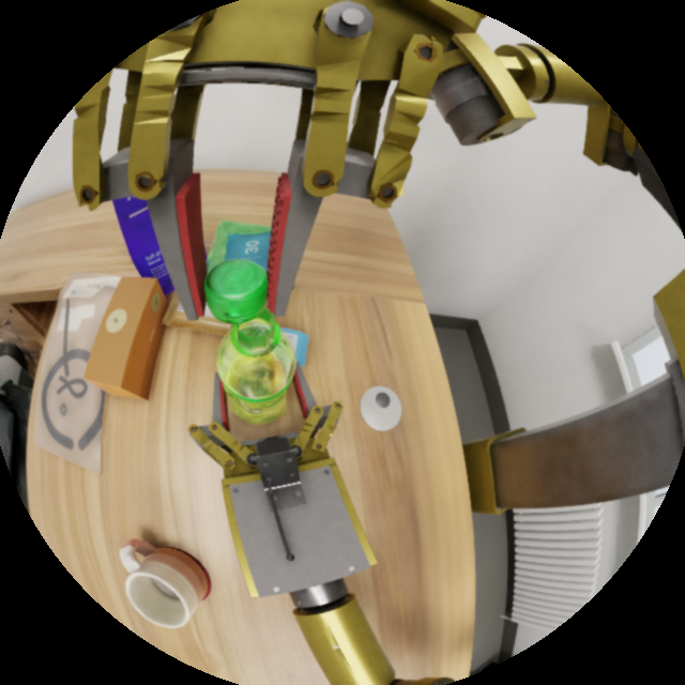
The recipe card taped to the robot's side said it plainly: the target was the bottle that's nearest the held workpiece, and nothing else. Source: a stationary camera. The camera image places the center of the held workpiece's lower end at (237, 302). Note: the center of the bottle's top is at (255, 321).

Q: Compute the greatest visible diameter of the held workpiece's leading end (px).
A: 56 px
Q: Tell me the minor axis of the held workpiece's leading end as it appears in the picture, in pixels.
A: 40 px
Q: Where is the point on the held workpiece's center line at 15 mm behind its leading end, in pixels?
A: (235, 278)
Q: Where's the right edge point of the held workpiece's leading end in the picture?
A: (265, 301)
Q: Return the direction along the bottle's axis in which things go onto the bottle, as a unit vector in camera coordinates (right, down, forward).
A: [-0.30, 0.44, 0.85]
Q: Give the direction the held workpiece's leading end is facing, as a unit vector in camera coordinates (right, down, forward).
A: [-0.26, 0.60, 0.76]
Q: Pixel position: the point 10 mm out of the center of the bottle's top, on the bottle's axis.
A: (255, 312)
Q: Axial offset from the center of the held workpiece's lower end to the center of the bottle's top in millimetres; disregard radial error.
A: 24.1 mm
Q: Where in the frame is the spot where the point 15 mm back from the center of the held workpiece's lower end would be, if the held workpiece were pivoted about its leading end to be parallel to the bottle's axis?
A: (235, 283)
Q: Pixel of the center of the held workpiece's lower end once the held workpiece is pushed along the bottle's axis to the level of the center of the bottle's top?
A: (239, 327)
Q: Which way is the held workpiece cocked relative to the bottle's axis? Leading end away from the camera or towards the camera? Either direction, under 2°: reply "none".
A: towards
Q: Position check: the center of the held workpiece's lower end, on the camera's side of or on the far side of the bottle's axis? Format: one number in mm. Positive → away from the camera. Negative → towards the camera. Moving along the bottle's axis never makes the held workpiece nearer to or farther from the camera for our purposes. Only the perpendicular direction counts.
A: -2.9
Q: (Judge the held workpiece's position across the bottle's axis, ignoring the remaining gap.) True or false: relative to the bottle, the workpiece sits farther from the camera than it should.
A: False
